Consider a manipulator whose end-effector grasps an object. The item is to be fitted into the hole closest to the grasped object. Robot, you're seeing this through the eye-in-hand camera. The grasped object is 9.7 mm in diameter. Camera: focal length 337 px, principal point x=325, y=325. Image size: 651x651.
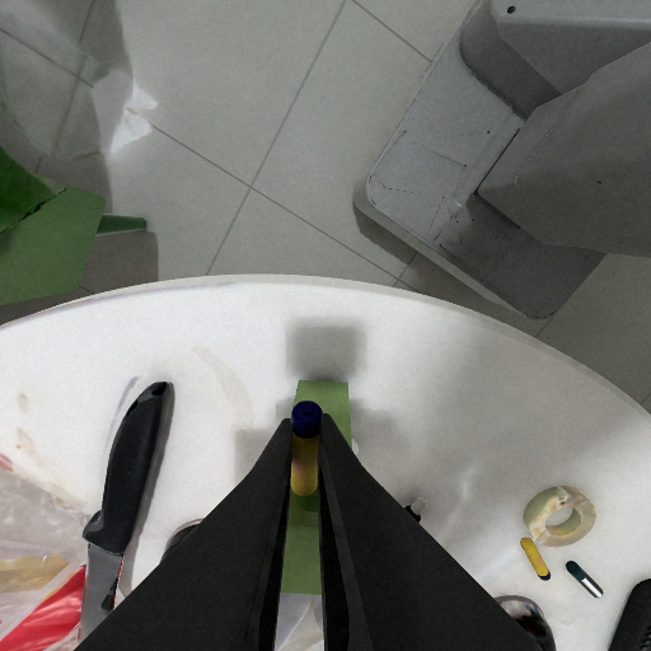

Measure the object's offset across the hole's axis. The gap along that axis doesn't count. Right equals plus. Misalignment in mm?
-4.1 mm
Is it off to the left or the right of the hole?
left
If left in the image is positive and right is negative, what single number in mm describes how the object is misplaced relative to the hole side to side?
+4.1 mm
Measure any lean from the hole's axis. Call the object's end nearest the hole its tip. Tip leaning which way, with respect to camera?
Away from the camera.
